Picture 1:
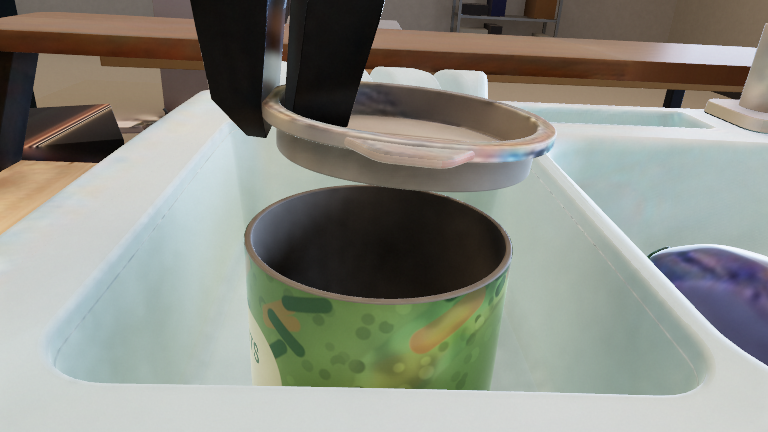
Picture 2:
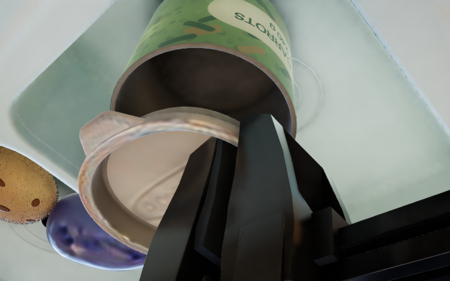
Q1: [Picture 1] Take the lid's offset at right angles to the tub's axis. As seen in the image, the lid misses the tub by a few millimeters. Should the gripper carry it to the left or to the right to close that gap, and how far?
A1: To the left, 4.5 mm

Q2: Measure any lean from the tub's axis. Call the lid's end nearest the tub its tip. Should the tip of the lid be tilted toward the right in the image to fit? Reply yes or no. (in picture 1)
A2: yes

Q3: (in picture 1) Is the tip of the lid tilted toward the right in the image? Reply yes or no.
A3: no

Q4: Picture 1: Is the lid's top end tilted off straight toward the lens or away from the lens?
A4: Away from the lens, 2 degrees.

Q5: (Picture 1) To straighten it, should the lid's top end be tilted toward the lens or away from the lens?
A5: Toward the lens, 2 degrees.

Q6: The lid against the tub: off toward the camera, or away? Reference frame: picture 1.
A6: away

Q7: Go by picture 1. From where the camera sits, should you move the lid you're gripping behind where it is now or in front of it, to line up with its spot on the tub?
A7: In front
